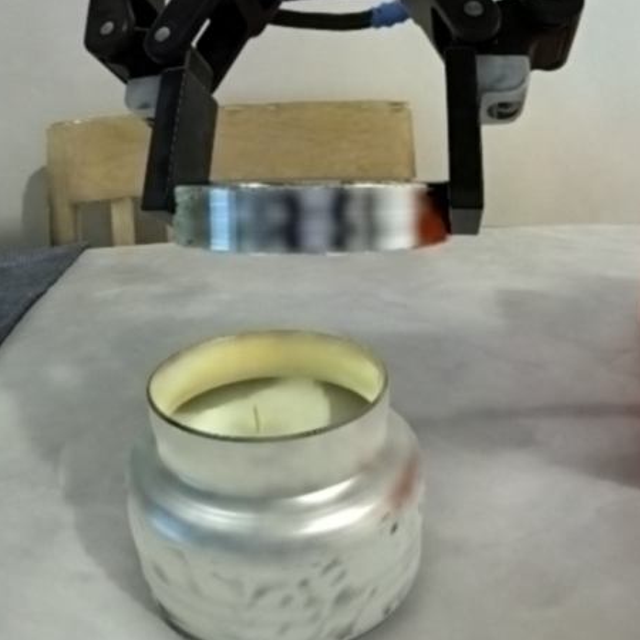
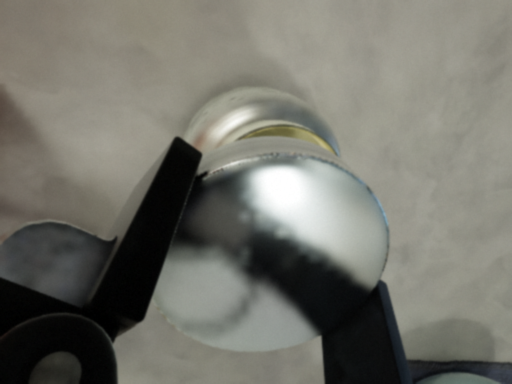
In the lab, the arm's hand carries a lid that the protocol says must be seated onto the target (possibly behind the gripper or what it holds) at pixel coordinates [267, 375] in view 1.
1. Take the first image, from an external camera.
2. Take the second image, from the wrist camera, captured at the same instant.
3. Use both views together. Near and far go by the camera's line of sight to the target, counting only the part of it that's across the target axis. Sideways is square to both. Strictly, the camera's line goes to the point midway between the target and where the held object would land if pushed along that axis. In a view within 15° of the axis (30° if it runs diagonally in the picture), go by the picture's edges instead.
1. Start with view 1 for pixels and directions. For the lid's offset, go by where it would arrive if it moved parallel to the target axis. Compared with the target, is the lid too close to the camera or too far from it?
Too far
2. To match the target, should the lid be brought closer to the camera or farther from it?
Closer
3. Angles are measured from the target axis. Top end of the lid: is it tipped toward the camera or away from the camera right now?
away
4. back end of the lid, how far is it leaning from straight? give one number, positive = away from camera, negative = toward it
+5°
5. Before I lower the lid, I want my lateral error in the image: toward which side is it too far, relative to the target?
The right.
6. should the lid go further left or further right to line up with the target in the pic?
further left
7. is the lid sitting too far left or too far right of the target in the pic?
too far right
